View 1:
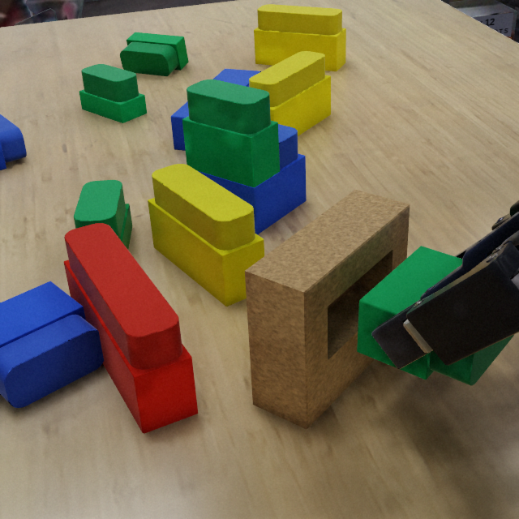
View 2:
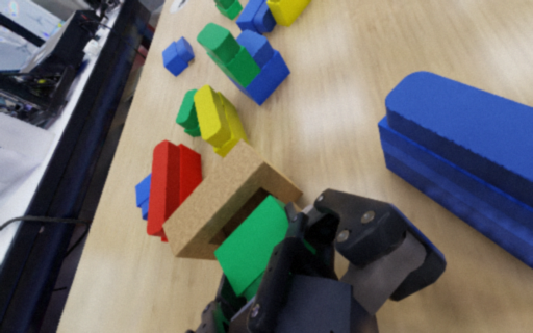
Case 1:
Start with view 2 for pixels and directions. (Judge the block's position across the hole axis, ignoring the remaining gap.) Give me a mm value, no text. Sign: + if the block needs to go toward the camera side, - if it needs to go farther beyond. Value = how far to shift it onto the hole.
-8
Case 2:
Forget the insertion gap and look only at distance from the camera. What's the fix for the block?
Move it away from the camera.
